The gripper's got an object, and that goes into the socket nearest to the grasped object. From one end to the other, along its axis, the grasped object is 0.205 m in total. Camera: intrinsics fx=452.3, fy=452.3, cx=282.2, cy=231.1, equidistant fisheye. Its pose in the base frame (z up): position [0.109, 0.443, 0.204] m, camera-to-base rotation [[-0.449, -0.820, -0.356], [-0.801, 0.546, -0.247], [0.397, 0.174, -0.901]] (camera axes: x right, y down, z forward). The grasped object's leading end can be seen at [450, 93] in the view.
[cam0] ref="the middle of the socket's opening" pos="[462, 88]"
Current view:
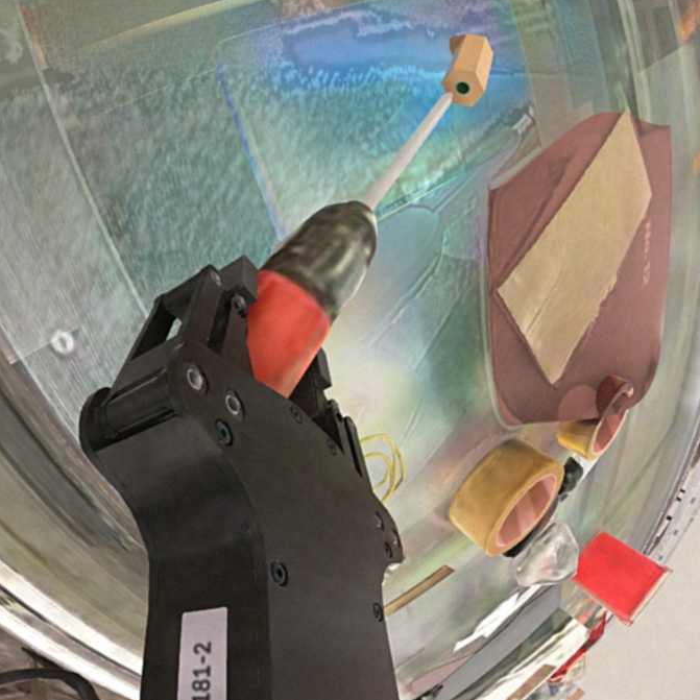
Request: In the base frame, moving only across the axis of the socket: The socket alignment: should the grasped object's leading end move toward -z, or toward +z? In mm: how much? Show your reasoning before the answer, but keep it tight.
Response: Move to the right ≈ 4.8 mm, along [-0.63, -0.44, 0.64]
Move further from the camera ≈ -4.4 mm, along [-0.76, 0.21, -0.61]
z: 4.8 × 0.64 + -4.4 × -0.61 = 5.8 mm
So: +z, 5.8 mm
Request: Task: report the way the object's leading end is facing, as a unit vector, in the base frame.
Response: [0.13, -0.95, -0.29]
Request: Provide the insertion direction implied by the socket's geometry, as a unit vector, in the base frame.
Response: [0.13, -0.87, -0.47]
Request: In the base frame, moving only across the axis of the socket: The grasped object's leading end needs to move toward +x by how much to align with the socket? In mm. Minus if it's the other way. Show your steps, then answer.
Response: Move to the right ≈ 4.8 mm, along [-0.63, -0.44, 0.64]
Move further from the camera ≈ -4.4 mm, along [-0.76, 0.21, -0.61]
x: 4.8 × -0.63 + -4.4 × -0.76 = 0.3 mm
So: 0.3
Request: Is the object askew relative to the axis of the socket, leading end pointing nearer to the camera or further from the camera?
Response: nearer
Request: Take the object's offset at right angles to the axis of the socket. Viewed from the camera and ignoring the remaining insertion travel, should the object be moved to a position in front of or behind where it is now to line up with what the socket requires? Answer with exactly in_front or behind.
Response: in_front
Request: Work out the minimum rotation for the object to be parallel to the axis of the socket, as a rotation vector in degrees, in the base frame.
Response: [11, 1, 1]
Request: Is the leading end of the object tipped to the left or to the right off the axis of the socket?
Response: right
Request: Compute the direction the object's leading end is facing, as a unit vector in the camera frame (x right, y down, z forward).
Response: [0.59, -0.68, 0.45]
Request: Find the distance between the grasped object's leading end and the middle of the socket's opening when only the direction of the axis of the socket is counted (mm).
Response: 2.4 mm
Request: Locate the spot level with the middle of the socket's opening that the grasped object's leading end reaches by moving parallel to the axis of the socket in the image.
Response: [451, 91]
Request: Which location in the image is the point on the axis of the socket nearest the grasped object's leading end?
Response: [462, 90]
